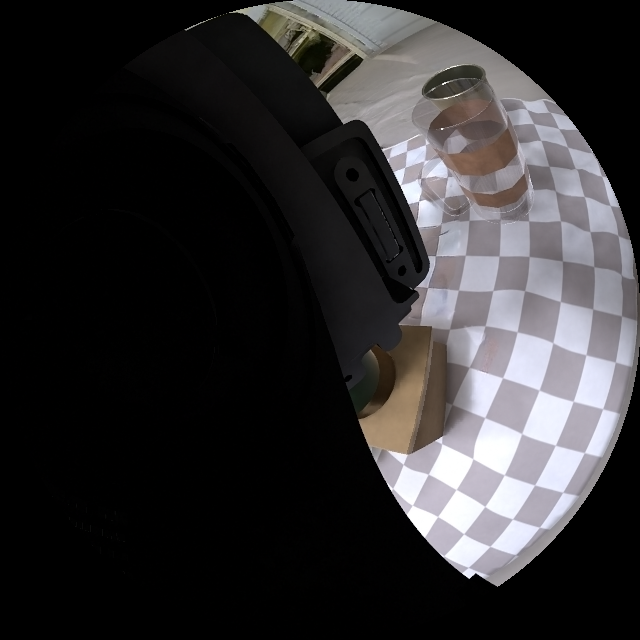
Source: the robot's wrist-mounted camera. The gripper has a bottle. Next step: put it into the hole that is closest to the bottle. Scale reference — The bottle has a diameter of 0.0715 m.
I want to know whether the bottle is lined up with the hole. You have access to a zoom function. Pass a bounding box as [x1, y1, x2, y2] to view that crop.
[270, 300, 430, 460]
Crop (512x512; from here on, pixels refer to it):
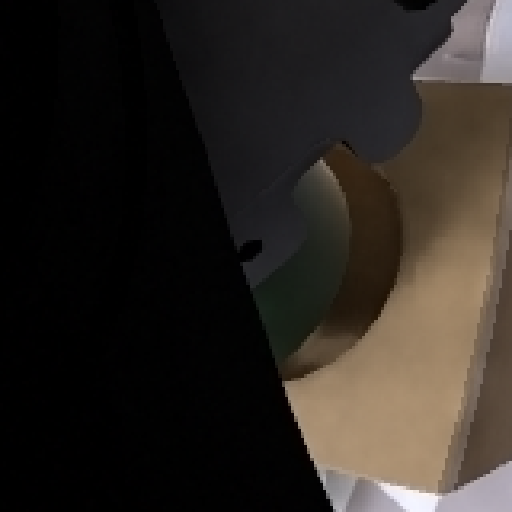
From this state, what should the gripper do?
Swing the bottle's rear end 6° right and 9° down in the image, pivoting on its leading end. Move the bottle 10.2 mm right and 3.7 mm up in the image. Then push it straight in.
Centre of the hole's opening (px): [264, 246]
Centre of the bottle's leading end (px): [217, 258]
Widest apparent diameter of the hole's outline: 277 px
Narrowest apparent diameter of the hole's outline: 243 px
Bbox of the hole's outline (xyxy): [141, 121, 402, 384]
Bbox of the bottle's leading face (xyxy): [104, 139, 349, 393]
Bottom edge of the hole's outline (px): [272, 384]
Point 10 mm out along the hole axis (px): [250, 234]
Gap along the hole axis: 7.8 mm
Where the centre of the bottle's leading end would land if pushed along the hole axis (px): [229, 266]
